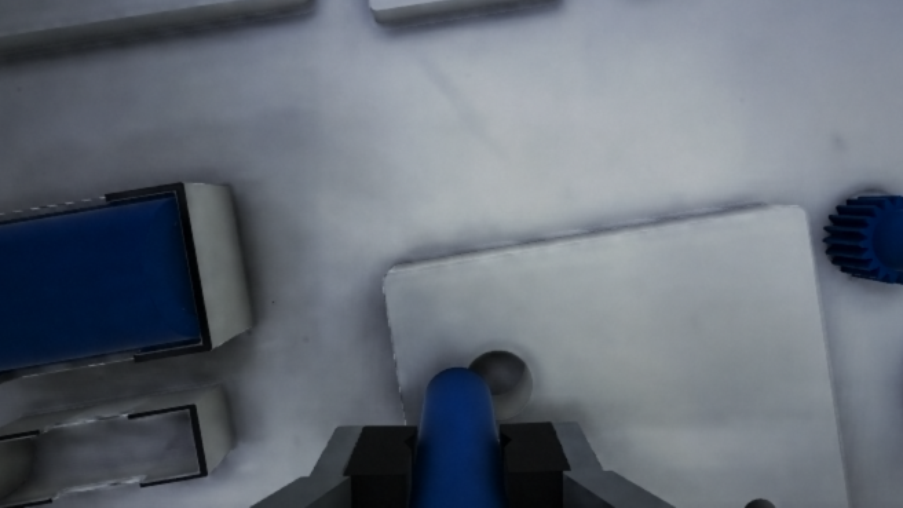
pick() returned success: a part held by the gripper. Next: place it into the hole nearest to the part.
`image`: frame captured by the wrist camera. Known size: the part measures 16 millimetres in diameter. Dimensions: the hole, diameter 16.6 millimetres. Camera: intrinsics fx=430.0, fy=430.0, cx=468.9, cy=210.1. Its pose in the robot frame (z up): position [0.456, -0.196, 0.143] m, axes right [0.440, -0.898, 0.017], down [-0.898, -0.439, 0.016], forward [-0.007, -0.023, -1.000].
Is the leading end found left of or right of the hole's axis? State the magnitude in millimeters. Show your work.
Leading end at (457, 398), hole at (498, 385)
Gap along the axis ≈ 1.3 mm
Pushed straight in, it lands at (457, 396)
Its miss has a component of 41.0 px left
Scale that way ≈ 4.12 px/mm
Offset = 41.0 / 4.12 = 10.0 mm
=> Left, 10.0 mm
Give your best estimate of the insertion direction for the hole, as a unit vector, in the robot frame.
[0.00, 0.00, -1.00]
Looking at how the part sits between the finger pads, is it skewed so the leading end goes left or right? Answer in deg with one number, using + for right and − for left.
-1
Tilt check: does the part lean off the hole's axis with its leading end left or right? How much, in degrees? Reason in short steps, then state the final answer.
Leading end at (457, 398)
30 mm back along its center line: (458, 489)
If it were straight, that would be at (456, 478)
The difference has a component of 1.1 px right
At about 5.88 px/mm, that's 1.1 / 5.88 = 0.2 mm
Its tail end leans asin(0.2 / 30) = 0° that way
=> 0 deg
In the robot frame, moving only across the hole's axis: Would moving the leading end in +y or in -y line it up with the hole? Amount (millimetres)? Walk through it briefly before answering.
Move right ≈ 10.0 mm, along [0.51, -0.86, 0.00]
Move away from the camera ≈ -1.7 mm, along [-0.86, -0.51, 0.00]
y: 10.0 × -0.86 + -1.7 × -0.51 = -7.7 mm
=> -y, 7.7 mm
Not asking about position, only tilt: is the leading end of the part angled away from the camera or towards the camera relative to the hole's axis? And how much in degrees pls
Towards, 4 deg
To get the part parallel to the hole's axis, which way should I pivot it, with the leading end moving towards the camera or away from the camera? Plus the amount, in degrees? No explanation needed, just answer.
Away, 4 deg
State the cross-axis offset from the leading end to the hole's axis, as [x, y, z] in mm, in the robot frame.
[6.6, -7.7, 0.0]
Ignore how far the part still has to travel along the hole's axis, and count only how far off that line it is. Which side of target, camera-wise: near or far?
Far.
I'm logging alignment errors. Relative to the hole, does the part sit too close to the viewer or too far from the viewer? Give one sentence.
It sits too far from the viewer.
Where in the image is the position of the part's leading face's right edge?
(491, 395)
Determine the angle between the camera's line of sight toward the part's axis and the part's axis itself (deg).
28 deg
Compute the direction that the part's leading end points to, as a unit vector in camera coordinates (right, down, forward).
[-0.03, -0.08, 1.00]
